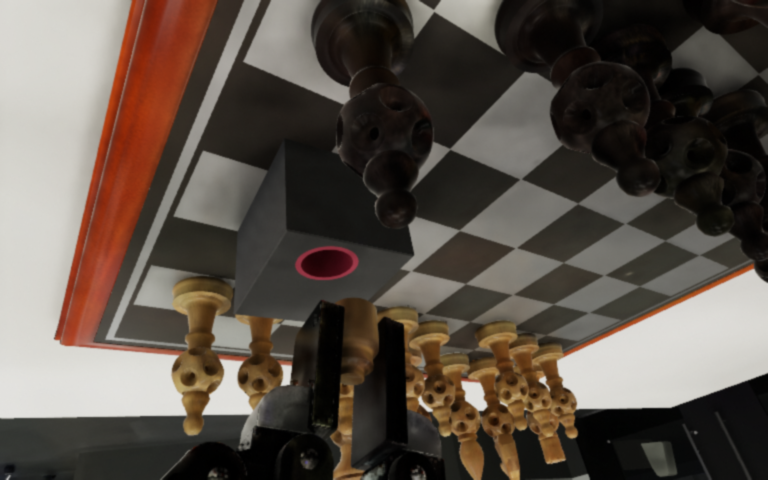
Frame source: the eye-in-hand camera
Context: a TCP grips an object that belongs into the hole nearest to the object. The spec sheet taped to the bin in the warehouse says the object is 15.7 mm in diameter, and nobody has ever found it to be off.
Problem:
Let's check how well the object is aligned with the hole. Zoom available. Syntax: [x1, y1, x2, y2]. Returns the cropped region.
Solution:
[230, 190, 440, 400]
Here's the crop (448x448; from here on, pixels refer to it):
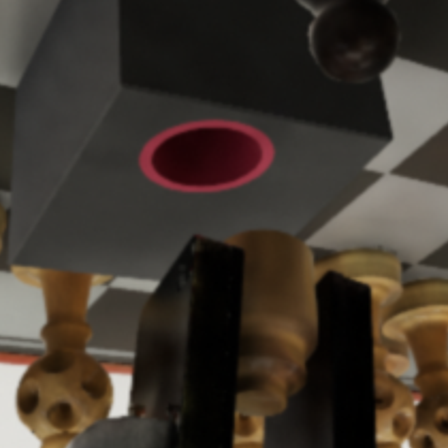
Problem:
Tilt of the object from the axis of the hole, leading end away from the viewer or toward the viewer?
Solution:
away
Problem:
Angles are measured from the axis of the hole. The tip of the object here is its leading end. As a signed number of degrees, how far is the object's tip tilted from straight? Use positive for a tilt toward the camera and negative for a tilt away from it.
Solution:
-8°
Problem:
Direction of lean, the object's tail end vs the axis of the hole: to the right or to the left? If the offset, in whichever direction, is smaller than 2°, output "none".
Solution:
left
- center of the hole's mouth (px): [207, 158]
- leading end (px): [264, 255]
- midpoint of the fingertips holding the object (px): [251, 298]
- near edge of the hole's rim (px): [203, 127]
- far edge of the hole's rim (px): [211, 185]
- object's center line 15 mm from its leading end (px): [260, 347]
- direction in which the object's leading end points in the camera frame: [-0.01, -0.73, 0.68]
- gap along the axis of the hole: 17.6 mm
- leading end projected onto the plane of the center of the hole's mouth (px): [253, 154]
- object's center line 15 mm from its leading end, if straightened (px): [275, 353]
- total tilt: 11°
